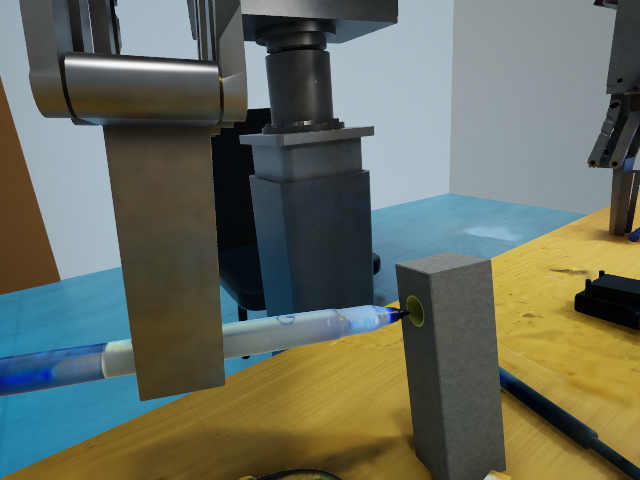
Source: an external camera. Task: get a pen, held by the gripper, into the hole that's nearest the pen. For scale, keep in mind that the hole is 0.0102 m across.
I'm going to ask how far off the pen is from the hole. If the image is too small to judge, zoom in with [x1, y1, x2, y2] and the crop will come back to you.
[350, 250, 450, 350]
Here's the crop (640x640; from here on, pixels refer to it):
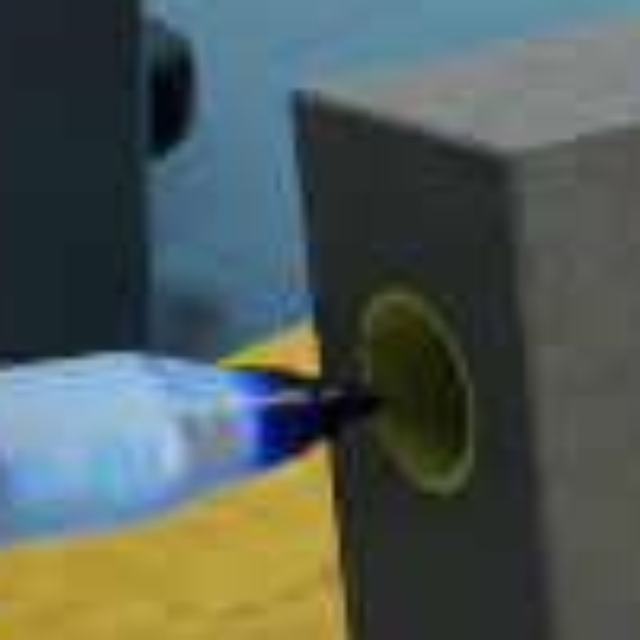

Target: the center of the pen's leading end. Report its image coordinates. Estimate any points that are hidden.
(392, 396)

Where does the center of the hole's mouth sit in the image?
(416, 389)

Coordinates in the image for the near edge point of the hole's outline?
(461, 377)

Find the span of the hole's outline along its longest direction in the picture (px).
189 px

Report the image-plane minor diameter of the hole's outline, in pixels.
90 px

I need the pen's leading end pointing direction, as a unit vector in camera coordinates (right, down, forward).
[0.95, -0.08, 0.31]

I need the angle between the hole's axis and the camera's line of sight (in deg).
61°

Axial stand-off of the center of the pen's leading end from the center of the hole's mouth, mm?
1.6 mm

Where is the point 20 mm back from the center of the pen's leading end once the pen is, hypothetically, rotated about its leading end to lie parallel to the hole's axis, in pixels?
(63, 482)

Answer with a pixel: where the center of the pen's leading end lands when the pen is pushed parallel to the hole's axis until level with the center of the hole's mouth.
(417, 389)

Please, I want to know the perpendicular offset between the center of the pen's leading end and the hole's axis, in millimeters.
0.1 mm
